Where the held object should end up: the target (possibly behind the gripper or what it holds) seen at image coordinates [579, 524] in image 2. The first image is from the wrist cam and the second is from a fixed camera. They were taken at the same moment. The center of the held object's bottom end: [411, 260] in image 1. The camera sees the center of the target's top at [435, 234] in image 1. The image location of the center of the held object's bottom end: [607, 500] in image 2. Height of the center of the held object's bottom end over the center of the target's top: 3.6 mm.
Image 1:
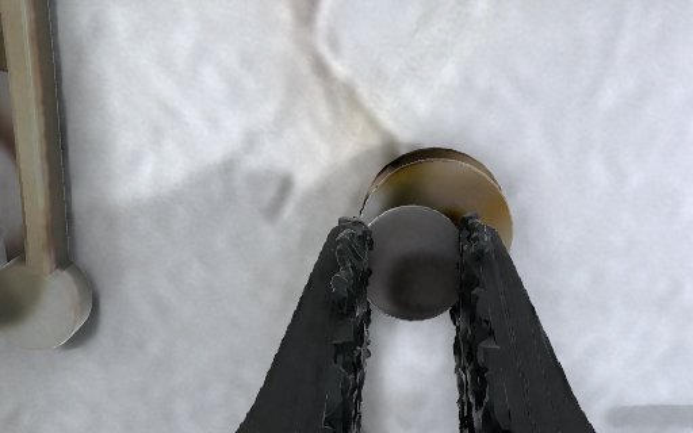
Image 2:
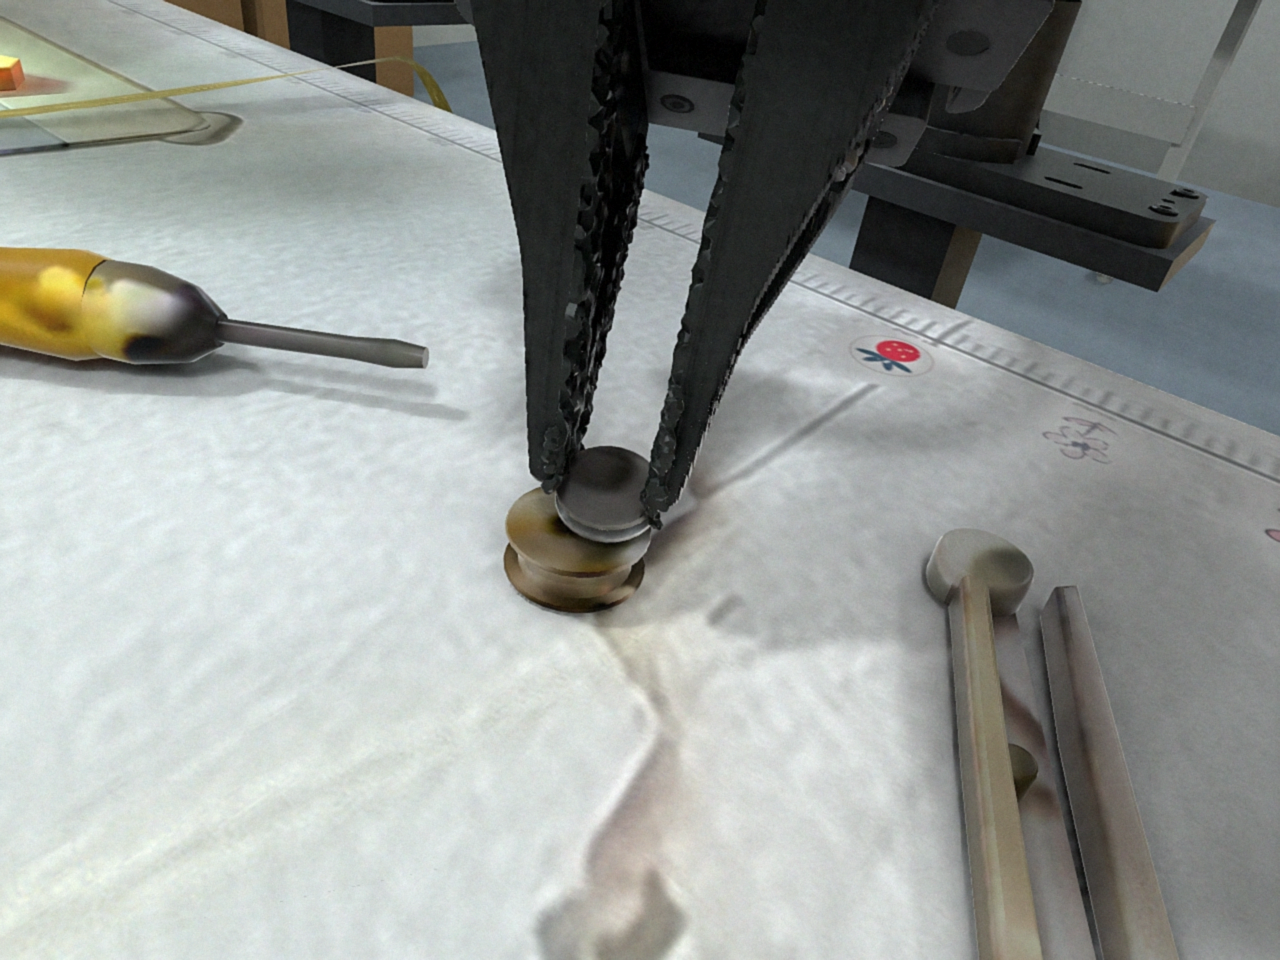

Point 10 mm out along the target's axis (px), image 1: [439, 258]
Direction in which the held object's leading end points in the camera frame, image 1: [0.08, -0.08, 0.99]
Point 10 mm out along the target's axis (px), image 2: [584, 474]
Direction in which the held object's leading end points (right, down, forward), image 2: [-0.08, 0.65, 0.76]
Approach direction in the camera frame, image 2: [-0.13, 0.81, 0.58]
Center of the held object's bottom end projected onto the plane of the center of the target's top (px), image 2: [605, 518]
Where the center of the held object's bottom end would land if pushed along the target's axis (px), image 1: [411, 252]

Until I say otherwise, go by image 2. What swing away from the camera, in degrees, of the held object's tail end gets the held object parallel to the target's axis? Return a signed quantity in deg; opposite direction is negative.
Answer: 14

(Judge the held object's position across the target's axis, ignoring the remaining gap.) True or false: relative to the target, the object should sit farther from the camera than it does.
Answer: False

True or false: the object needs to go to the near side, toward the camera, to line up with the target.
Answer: True

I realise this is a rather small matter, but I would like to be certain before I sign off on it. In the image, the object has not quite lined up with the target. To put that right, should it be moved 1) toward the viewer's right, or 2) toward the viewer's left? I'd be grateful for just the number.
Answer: 2

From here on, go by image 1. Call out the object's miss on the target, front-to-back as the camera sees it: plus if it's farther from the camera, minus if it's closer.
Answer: +2.7 mm
